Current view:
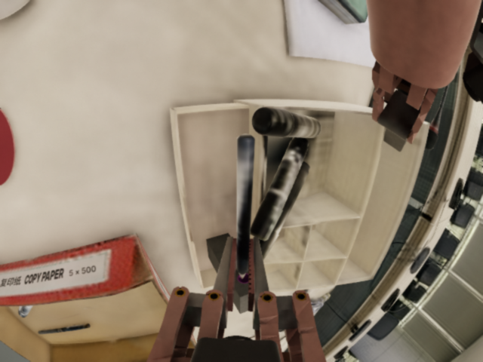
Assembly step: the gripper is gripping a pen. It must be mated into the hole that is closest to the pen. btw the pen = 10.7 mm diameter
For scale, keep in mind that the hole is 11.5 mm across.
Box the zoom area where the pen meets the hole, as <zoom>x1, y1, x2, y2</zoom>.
<zoom>170, 230, 270, 330</zoom>
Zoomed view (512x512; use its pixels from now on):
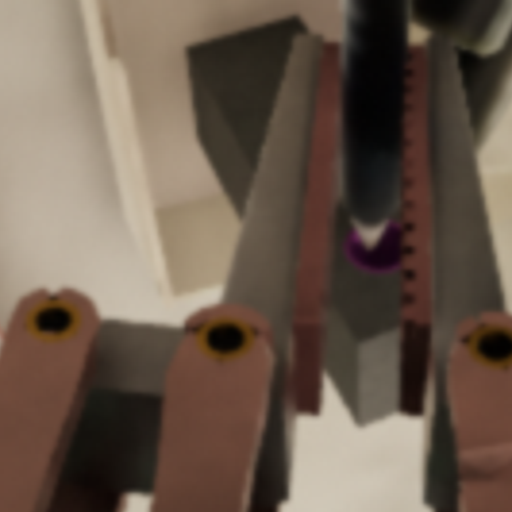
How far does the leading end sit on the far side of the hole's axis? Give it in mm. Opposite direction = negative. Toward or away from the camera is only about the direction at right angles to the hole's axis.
-0.6
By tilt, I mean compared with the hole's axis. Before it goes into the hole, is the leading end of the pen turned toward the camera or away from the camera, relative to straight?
away
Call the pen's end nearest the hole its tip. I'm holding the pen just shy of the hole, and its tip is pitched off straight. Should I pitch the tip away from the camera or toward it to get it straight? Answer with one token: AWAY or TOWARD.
TOWARD
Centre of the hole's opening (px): (379, 245)
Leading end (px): (369, 247)
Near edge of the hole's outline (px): (379, 269)
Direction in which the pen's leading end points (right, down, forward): [-0.01, 0.82, 0.57]
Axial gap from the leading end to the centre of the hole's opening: 0.3 mm
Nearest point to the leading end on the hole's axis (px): (379, 244)
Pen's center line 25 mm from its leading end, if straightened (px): (370, 159)
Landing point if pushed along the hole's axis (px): (369, 247)
